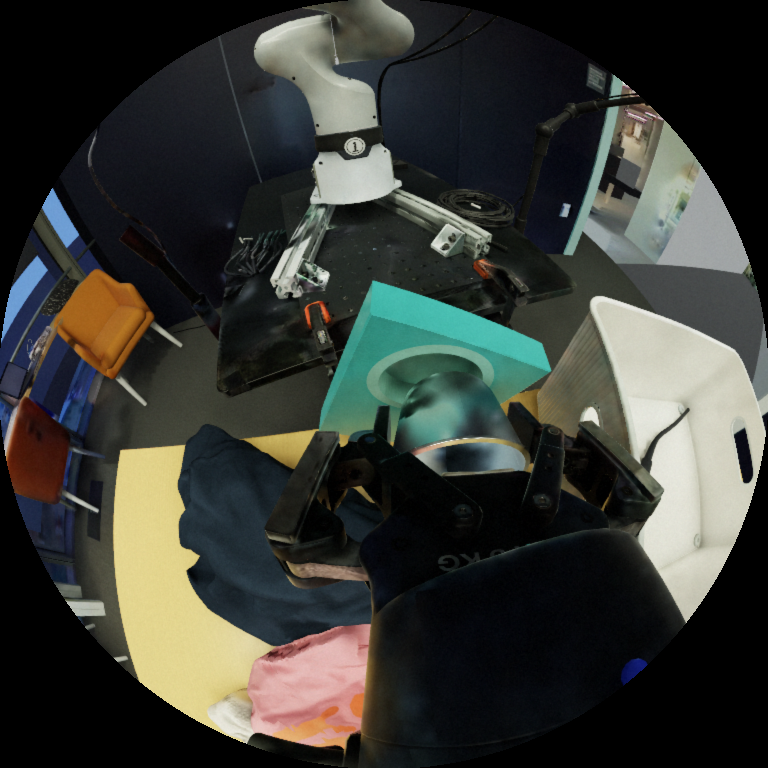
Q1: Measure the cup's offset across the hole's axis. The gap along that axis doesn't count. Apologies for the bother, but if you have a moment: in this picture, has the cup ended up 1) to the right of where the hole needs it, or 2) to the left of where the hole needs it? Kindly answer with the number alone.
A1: 1

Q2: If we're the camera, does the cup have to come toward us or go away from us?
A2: toward us

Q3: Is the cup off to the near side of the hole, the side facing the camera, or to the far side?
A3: far

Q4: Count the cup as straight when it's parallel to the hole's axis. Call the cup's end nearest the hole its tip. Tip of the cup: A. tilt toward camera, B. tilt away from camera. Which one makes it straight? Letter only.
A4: A

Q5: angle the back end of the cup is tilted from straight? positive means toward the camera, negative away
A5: +15°

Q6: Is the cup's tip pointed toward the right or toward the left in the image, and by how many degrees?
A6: Toward the left, 3°

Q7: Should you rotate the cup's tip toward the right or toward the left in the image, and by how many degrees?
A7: Toward the right, 3°
